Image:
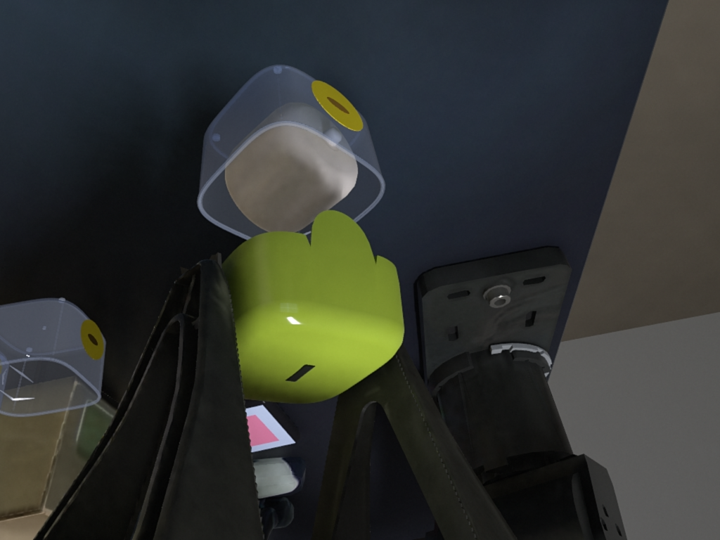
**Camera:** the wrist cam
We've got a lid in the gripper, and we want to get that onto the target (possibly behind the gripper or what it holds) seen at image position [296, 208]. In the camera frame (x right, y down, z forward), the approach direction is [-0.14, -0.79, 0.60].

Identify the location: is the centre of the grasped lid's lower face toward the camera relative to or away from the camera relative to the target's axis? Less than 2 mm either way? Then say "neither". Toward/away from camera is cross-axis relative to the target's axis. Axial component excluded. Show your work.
Leading end at (290, 262), target at (296, 208)
Gap along the axis ≈ 25.2 mm
Pushed straight on, it lands at (284, 193)
Its miss has a component of 16.1 px toward the camera
Scale that way ≈ 2.44 px/mm
Offset = 16.1 / 2.44 = 6.6 mm
So: Toward
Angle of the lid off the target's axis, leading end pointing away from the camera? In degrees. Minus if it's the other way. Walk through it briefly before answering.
If it were straight, the lid would be seen about 52° from end-on
It's seen about 56° from end-on
Its rear end leans 56 - 52 = 4° away from the camera, so its leading end points toward the camera
So: -4
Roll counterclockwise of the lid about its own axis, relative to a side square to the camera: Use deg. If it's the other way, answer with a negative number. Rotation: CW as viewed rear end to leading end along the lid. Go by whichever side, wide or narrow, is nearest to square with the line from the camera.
-32
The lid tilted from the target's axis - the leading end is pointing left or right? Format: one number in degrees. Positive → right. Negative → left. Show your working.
Leading end at (290, 262)
30 mm back along its center line: (299, 370)
If it were straight, that would be at (299, 366)
The difference has a component of 0.1 px left
At about 4.42 px/mm, that's 0.1 / 4.42 = 0.0 mm
Its rear end leans asin(0.0 / 30) = 0° that way
So: 0
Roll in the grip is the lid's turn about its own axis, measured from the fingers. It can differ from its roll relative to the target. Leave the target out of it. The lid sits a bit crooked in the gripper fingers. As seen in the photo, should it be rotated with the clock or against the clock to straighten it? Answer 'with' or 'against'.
with
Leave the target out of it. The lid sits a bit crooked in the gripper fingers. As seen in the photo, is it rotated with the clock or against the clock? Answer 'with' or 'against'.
against
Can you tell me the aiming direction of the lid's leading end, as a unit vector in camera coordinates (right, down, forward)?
[-0.14, -0.83, 0.54]
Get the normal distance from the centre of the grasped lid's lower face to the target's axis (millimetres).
7.2 mm
